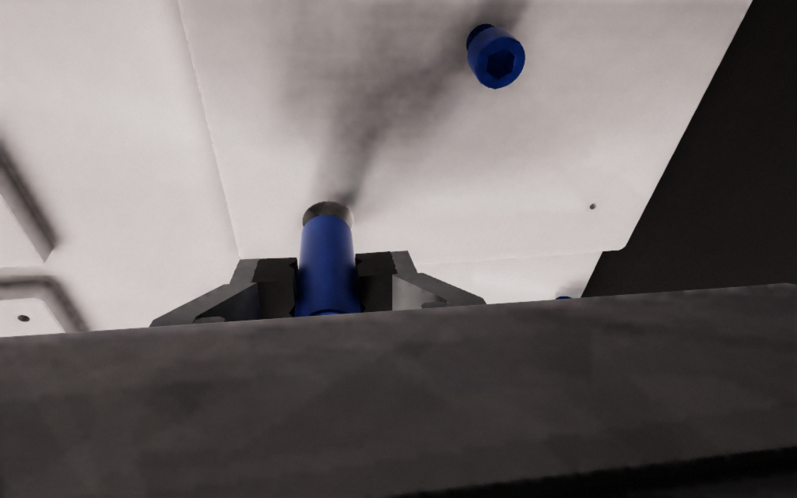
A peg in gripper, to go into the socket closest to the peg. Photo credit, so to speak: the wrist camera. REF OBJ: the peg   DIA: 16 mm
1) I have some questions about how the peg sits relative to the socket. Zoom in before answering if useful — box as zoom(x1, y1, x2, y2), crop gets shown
zoom(190, 150, 460, 420)
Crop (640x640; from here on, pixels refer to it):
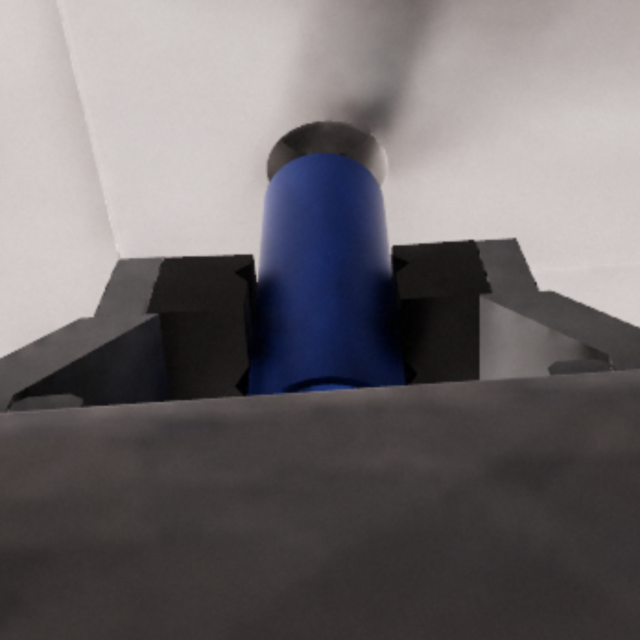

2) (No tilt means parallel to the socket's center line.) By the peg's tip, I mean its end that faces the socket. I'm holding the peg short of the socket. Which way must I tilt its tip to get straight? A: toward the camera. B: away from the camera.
A

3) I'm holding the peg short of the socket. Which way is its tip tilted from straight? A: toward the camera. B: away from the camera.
B

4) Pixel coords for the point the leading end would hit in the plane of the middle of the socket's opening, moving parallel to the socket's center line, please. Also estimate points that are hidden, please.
(321, 160)

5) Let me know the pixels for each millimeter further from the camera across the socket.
5.5

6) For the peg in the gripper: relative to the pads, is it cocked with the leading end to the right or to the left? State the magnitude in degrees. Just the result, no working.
0°

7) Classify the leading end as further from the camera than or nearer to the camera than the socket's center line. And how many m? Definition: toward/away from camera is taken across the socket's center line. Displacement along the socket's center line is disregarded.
0.0016 m nearer

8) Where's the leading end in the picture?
(324, 204)

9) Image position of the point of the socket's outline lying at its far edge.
(330, 213)

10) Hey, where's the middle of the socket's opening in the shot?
(327, 169)

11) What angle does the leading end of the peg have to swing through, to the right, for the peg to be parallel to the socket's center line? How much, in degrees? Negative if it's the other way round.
-1

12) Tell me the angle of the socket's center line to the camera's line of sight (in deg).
39

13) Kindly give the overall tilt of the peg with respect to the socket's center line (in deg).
13
